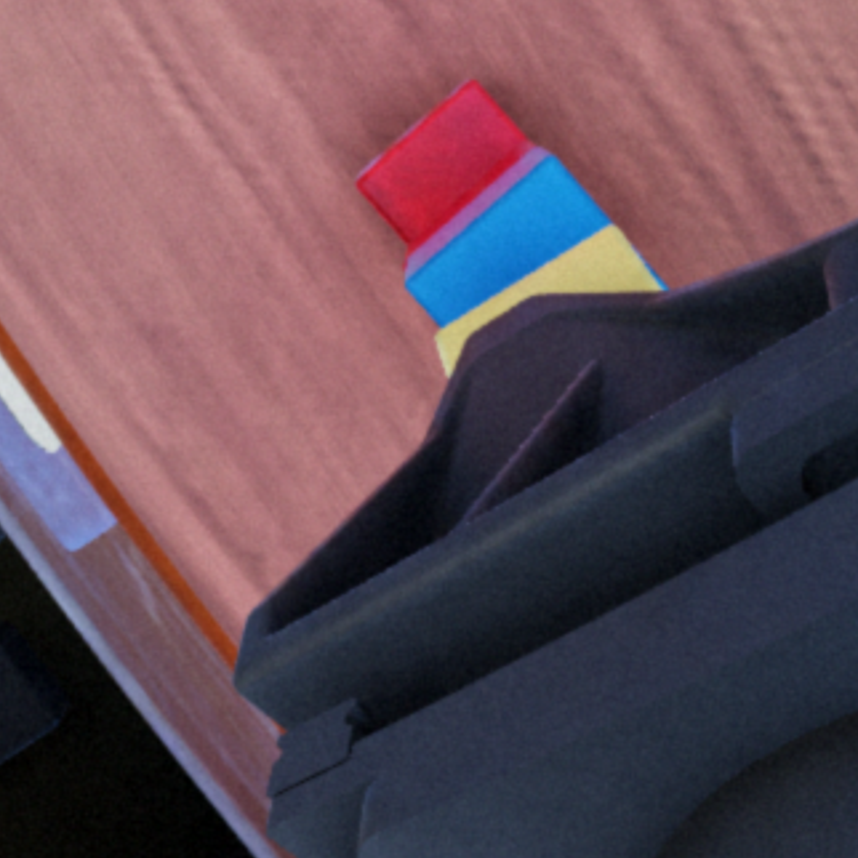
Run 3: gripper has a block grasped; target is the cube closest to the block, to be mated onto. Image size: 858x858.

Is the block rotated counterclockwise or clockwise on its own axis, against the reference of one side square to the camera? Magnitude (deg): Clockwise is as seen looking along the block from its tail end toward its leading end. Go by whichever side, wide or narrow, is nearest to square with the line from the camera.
5.2 degrees counterclockwise
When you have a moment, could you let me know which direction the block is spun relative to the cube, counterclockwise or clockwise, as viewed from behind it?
Clockwise
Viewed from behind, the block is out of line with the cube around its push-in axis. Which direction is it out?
Clockwise
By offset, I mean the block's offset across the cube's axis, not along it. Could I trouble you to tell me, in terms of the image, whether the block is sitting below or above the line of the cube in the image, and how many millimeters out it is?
Below, 7.8 mm
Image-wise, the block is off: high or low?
Low
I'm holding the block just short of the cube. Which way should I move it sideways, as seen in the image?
Left.
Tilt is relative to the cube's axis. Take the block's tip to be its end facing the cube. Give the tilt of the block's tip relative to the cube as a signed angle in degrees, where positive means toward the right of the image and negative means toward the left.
-7.0°
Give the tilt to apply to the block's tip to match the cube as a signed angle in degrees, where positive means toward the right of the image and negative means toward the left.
+7.0°
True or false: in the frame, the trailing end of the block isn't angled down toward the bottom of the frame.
False
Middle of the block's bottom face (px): (577, 360)
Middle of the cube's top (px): (542, 293)
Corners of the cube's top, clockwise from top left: (399, 283), (552, 150), (683, 303), (533, 433)
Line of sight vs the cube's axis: 9.0 degrees
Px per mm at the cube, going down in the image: 6.9
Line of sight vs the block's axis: 27.6 degrees
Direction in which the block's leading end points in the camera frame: [-0.27, -0.38, 0.89]
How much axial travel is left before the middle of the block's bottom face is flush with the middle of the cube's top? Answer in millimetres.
Can't tell exactly when looking along the axis: roughly 2 to 26 mm. A side view would settle it.
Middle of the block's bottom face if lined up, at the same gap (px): (548, 304)
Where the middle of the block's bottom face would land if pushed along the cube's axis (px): (570, 346)
